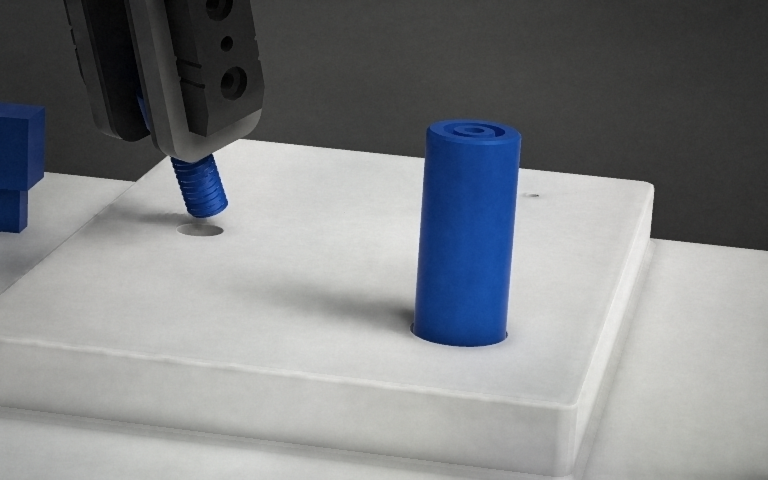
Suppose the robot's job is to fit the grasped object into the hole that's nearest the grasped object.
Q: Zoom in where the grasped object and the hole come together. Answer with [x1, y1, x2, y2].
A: [160, 150, 280, 270]
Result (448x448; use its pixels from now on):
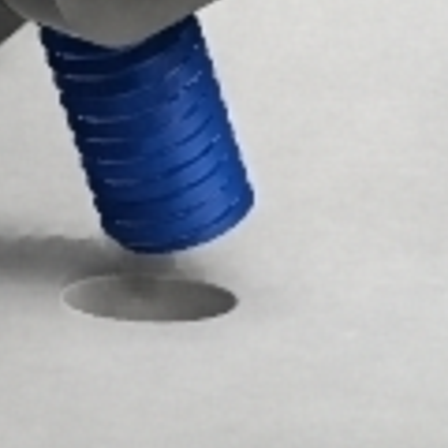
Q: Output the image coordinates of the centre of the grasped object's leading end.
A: [178, 213]
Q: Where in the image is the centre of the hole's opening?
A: [149, 296]
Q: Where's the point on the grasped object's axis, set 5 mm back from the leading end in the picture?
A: [153, 134]
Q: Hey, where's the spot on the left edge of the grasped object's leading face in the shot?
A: [102, 230]
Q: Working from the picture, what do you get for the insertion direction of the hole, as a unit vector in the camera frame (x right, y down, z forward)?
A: [-0.06, 0.96, 0.28]
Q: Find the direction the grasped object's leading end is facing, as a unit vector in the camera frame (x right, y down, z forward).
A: [0.23, 0.82, 0.52]
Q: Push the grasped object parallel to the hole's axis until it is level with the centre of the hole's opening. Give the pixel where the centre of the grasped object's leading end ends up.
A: [176, 278]
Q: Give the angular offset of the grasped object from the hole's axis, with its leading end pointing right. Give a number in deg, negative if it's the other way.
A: 17
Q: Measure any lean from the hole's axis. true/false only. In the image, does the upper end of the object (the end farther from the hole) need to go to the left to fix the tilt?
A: false
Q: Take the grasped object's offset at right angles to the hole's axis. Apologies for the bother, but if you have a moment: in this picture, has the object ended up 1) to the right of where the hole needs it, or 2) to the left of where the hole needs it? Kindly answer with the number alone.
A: 1
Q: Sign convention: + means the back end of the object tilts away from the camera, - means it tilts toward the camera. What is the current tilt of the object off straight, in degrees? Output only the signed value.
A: -15
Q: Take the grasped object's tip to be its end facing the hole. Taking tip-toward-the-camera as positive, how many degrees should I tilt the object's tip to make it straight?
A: 15 degrees
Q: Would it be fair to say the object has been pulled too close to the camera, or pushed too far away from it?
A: pushed
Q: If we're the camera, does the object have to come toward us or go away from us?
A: toward us
